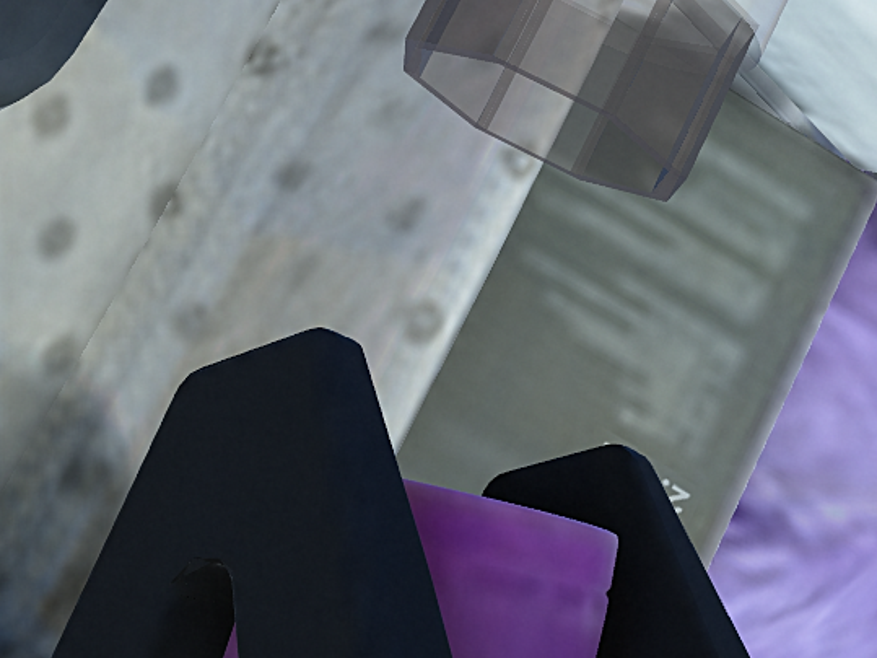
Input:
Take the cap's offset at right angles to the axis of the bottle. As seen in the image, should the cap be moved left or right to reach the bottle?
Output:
Left
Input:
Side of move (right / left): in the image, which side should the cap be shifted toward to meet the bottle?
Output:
Left
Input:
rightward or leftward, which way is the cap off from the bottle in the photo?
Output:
rightward
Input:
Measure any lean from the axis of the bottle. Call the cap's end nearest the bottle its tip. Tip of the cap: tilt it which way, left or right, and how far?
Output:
15° to the right
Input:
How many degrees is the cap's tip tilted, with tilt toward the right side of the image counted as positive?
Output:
-15°
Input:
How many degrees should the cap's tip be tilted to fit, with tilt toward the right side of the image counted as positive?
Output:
15°
